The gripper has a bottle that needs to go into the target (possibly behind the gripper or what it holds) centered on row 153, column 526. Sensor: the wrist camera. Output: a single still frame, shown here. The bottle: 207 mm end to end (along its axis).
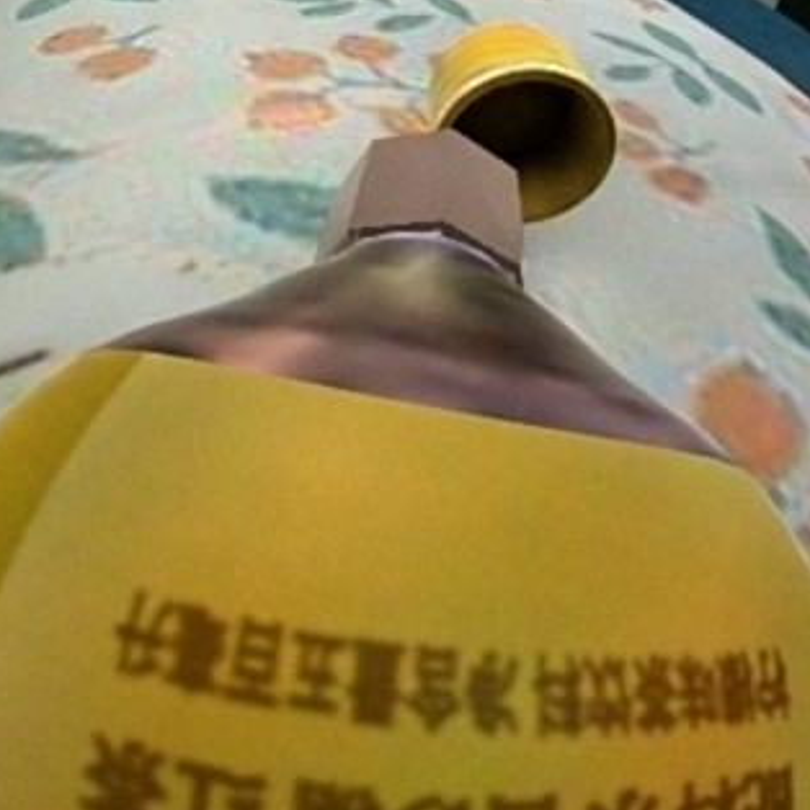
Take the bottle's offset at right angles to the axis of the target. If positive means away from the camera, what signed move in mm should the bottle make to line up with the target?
+7 mm

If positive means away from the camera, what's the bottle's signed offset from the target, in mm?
-7 mm
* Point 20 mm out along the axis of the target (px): [551, 234]
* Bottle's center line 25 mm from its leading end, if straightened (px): [445, 355]
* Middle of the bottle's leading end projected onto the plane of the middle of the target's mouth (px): [423, 140]
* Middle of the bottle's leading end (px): [430, 209]
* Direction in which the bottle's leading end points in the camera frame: [0.12, -0.75, 0.65]
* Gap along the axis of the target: 18 mm
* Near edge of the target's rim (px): [513, 81]

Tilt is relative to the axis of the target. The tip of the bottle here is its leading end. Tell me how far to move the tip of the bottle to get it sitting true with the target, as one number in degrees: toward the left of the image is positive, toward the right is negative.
8°

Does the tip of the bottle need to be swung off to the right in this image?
No.

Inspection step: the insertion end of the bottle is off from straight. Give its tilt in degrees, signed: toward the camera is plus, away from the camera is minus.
-4°
